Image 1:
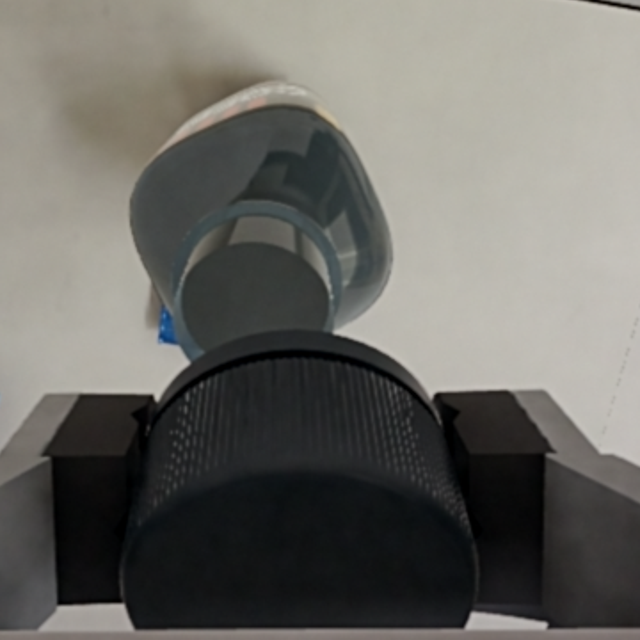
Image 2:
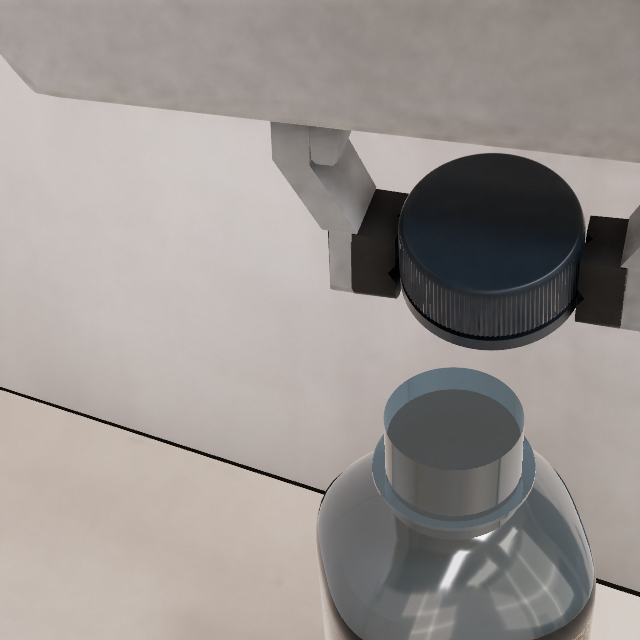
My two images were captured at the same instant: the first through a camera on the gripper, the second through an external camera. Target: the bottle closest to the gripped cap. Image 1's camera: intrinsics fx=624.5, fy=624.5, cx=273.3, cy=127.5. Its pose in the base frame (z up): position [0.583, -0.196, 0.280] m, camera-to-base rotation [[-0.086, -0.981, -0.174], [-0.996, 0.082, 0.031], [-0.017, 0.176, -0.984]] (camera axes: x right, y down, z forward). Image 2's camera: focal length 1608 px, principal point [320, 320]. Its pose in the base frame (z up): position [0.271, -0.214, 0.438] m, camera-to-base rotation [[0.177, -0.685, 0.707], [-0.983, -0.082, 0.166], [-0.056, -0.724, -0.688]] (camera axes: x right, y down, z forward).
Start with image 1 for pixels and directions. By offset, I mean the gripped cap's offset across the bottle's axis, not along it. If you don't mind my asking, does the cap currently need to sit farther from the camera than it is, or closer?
farther
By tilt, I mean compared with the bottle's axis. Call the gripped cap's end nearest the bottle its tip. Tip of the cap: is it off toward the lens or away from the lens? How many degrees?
Toward the lens, 10.4°
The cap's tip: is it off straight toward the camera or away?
Toward, by 10.4°.
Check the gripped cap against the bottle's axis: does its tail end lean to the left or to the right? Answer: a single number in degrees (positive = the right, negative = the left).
1.2
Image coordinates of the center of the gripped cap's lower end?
[294, 450]
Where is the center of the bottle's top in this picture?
[253, 319]
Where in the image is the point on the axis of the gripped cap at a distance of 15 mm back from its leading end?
[298, 564]
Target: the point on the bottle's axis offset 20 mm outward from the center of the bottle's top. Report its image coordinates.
[247, 375]
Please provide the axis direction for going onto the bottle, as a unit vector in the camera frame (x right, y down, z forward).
[0.02, -0.18, 0.98]
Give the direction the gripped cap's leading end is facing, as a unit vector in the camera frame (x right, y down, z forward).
[0.00, -0.35, 0.94]
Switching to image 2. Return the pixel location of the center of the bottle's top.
[453, 417]
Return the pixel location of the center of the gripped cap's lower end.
[491, 275]
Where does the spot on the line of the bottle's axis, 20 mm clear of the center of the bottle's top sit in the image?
[453, 356]
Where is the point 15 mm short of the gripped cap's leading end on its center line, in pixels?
[491, 231]
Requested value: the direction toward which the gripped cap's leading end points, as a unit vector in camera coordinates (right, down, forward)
[0.09, 0.59, 0.80]
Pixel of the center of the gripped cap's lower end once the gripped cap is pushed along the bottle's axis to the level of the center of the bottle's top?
[488, 412]
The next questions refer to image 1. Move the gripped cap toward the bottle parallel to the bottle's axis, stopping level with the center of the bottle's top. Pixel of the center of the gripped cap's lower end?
[290, 304]
